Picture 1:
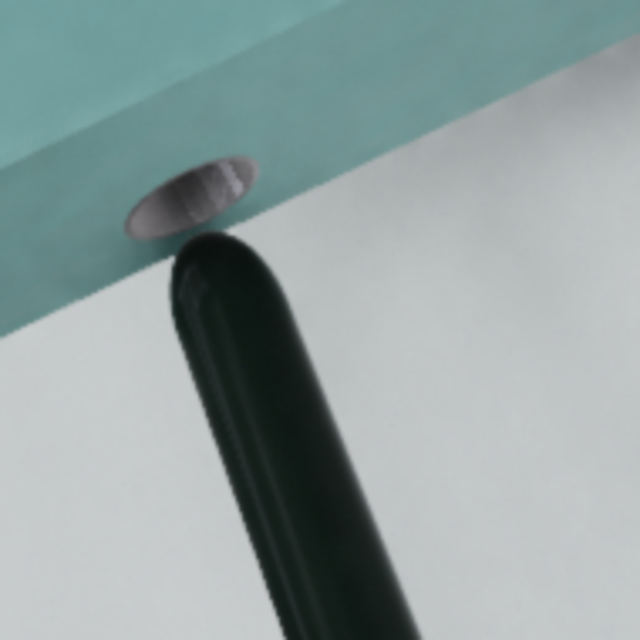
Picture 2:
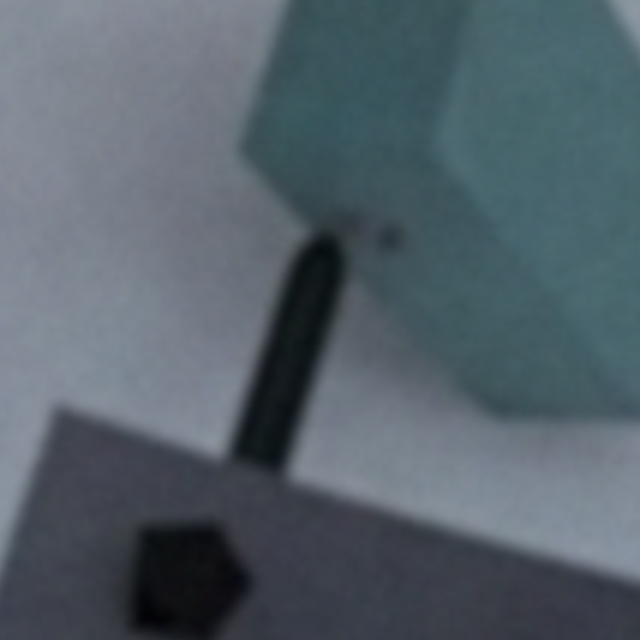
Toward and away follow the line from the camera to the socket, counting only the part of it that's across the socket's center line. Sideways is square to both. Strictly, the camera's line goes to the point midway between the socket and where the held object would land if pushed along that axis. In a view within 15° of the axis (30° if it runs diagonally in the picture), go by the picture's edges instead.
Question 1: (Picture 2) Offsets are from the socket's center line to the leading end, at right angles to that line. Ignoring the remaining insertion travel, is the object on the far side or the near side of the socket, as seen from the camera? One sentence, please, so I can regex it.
It is on the far side.
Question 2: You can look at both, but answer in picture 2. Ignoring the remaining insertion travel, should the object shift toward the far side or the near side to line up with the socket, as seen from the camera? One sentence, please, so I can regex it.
It should shift toward the near side.
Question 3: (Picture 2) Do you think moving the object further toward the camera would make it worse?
No
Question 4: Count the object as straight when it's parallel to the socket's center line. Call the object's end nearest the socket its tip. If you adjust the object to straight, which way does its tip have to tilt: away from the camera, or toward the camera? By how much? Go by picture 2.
Toward the camera, 9 degrees
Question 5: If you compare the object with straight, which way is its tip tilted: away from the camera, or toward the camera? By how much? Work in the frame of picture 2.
Away from the camera, 9 degrees
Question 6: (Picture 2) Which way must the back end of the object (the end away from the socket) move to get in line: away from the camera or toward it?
Away from the camera
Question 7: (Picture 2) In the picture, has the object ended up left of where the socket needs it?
Yes
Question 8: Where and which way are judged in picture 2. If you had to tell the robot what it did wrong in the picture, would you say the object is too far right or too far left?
I'd say it's too far left.
